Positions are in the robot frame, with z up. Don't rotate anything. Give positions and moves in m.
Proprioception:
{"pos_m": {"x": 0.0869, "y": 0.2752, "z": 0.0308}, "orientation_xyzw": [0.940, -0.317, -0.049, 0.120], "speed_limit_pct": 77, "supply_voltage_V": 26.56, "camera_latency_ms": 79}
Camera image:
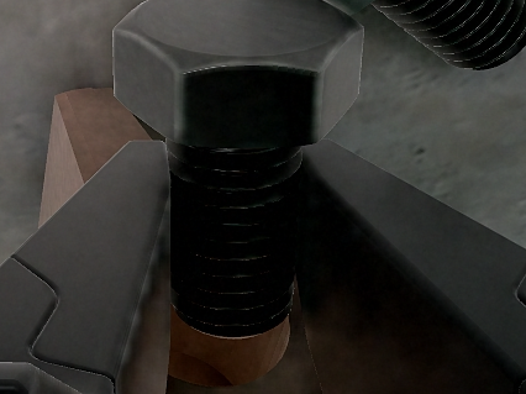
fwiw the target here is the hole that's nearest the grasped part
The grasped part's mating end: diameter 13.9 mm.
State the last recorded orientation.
[0.940, -0.317, -0.049, 0.120]

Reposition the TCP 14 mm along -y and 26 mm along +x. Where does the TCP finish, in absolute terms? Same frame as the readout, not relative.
{"x": 0.1129, "y": 0.2612, "z": 0.0308}
